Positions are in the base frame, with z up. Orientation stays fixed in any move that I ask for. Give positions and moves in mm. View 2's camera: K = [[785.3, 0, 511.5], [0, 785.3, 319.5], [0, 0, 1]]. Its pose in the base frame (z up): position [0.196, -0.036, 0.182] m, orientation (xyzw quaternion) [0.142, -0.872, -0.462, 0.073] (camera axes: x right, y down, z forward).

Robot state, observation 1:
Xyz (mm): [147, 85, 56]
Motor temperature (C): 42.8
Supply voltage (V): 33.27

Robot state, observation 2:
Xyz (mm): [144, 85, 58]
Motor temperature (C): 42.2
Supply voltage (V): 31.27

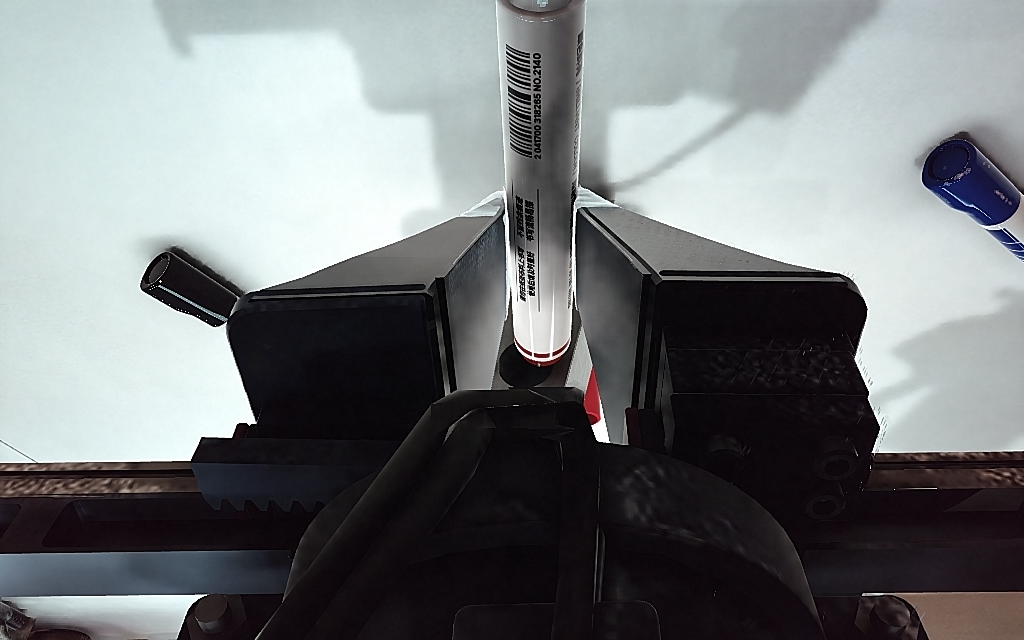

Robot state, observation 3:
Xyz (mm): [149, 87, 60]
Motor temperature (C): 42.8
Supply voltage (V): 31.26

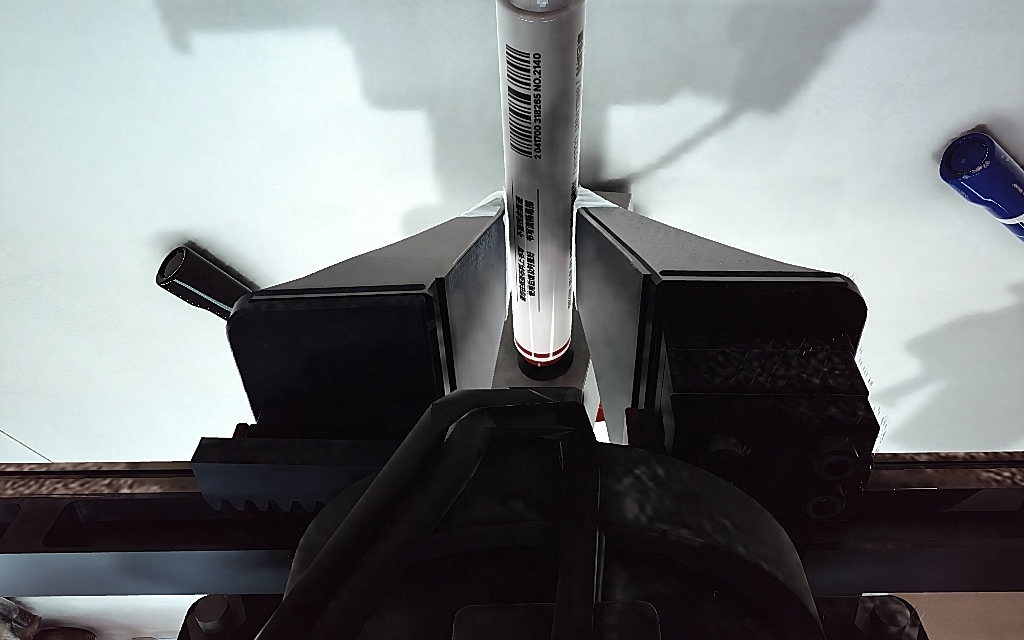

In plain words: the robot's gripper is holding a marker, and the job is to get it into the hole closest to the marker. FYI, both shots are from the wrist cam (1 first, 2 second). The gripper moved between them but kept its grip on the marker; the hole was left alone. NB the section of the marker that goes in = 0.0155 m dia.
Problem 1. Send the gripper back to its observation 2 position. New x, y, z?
[144, 85, 58]

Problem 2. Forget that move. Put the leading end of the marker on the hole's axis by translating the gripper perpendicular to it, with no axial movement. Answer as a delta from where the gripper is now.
[0, 0, 0]

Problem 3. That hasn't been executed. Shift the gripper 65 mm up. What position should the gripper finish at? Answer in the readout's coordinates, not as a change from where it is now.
[149, 87, 125]
